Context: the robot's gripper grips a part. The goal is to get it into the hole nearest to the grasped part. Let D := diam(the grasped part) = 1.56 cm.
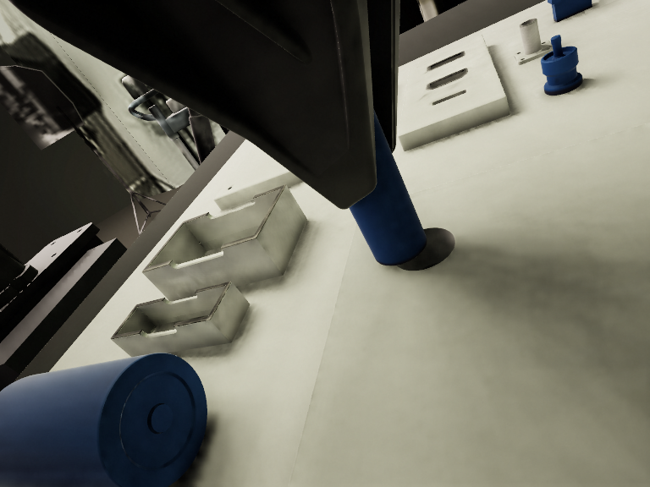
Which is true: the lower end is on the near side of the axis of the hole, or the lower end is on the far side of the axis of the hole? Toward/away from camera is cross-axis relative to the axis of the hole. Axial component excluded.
Far side
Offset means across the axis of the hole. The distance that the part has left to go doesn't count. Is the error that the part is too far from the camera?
Yes
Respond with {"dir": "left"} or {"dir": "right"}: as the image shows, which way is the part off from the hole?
{"dir": "left"}
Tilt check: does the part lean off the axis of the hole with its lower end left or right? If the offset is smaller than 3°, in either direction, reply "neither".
neither
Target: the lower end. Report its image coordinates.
[400, 248]
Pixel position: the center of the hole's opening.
[422, 248]
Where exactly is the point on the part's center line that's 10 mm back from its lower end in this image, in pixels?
[387, 220]
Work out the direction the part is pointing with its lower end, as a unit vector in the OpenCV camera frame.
[0.44, 0.75, 0.49]
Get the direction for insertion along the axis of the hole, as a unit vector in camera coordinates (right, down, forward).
[0.45, 0.74, 0.50]
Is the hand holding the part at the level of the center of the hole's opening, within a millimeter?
Yes
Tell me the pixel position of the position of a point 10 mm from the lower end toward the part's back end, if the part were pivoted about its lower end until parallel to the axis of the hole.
[387, 221]
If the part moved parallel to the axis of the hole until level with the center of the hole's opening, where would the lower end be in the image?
[401, 249]
